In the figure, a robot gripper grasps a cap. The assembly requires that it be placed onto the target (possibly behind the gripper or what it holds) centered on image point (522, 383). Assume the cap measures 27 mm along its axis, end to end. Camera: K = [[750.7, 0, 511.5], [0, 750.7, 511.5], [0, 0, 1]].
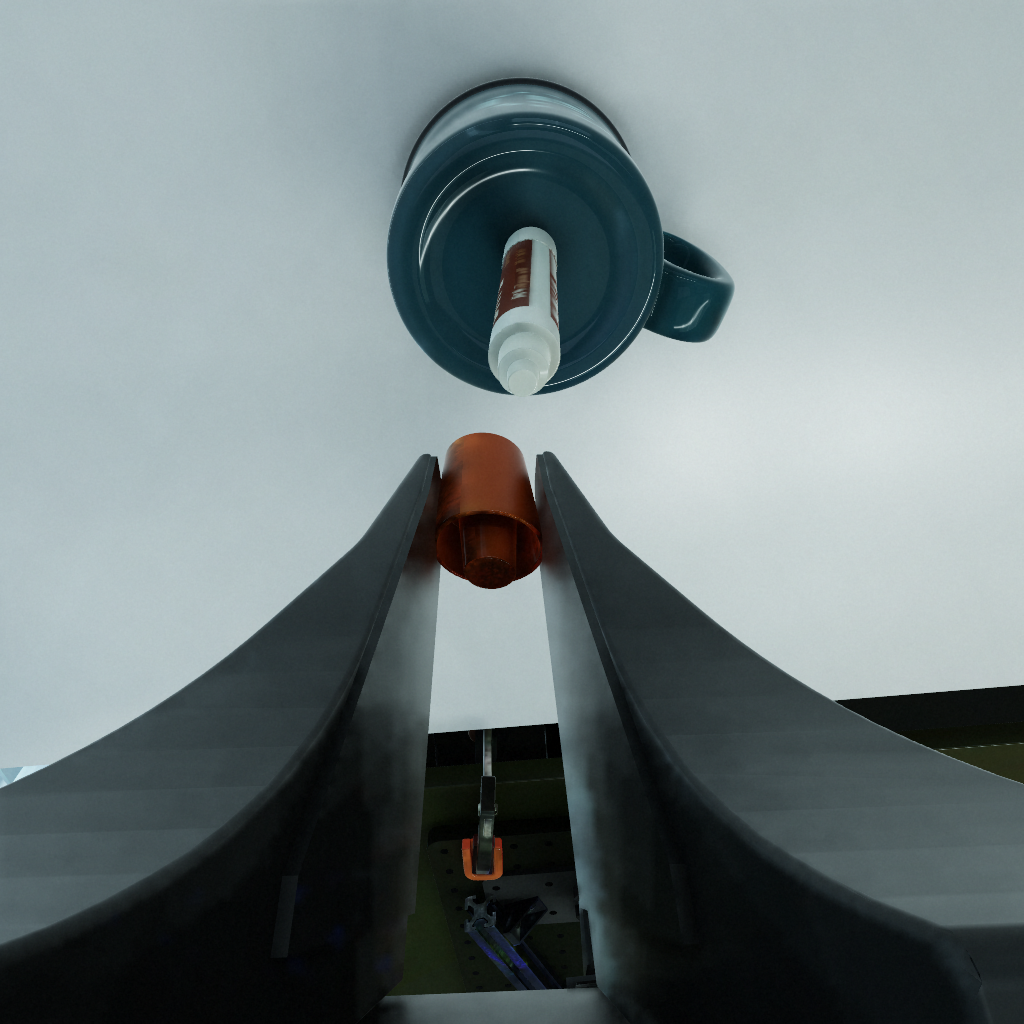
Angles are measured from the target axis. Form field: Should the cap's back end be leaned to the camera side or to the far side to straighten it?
The back end should be leaned 13° to the camera side.

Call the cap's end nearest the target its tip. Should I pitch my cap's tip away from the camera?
Yes.

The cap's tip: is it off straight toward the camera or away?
Toward, by 13°.

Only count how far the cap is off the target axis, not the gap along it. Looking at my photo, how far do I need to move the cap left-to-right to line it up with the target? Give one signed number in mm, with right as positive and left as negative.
+8 mm

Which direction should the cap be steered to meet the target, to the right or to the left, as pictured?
It should be steered to the right.

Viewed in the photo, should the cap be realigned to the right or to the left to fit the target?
Right

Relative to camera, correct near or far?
Near

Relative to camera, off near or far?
Far
